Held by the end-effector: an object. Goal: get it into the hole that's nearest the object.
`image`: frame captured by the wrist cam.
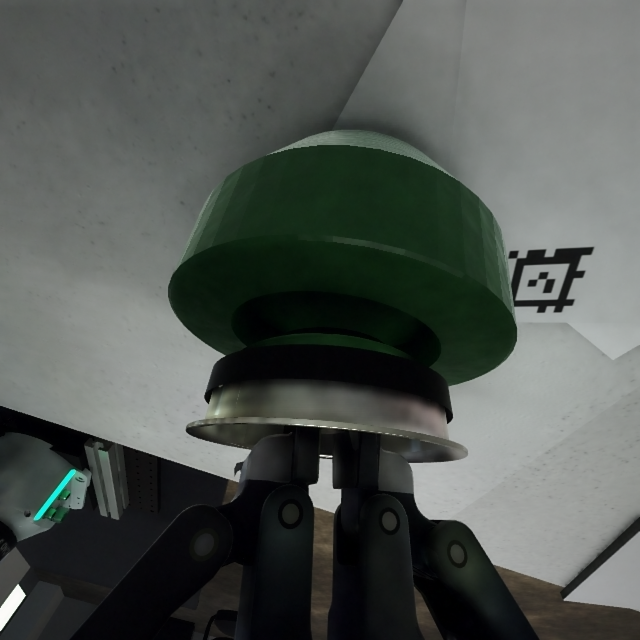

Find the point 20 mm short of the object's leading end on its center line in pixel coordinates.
(326, 410)
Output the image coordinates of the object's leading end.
(330, 353)
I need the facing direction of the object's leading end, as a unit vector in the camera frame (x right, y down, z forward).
[0.08, -0.88, 0.46]
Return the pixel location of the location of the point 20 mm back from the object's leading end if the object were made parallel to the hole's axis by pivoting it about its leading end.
(321, 410)
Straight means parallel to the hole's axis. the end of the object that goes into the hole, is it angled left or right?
left
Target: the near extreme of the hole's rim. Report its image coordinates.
(340, 293)
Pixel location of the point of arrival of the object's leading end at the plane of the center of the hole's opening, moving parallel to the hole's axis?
(332, 340)
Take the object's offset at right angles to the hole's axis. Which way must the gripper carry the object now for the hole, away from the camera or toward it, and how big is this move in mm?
Away from the camera, 6 mm.
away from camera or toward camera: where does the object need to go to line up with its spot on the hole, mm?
away from camera, 6 mm
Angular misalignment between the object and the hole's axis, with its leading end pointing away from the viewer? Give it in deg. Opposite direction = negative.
1
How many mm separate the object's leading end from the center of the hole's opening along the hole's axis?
5 mm
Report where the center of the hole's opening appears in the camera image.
(332, 347)
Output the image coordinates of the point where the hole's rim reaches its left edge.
(233, 331)
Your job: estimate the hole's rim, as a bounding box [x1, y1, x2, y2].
[230, 291, 441, 379]
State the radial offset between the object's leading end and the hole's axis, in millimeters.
6
